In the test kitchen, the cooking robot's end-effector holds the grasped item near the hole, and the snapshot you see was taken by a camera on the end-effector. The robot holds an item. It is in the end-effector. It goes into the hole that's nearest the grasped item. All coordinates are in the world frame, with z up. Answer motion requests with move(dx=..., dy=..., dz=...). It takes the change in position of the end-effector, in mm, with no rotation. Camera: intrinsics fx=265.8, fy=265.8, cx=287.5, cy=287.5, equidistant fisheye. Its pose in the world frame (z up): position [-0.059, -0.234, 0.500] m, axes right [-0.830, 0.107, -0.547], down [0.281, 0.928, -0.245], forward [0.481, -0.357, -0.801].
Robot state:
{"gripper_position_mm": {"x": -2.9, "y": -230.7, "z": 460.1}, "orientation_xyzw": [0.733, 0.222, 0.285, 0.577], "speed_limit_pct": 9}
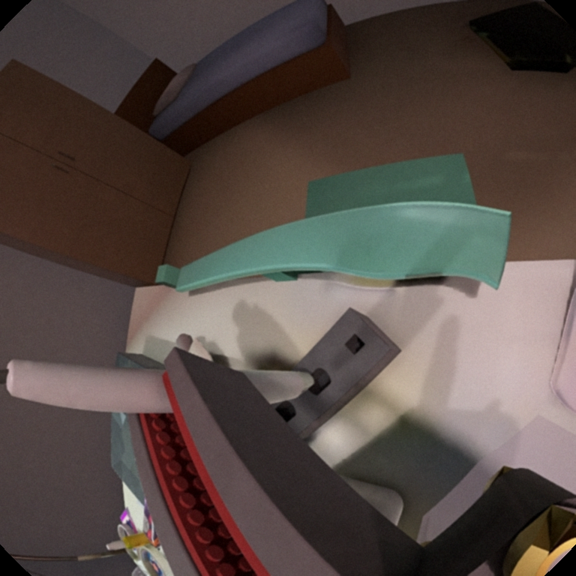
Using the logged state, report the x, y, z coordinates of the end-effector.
{"x": -2.9, "y": -230.7, "z": 460.1}
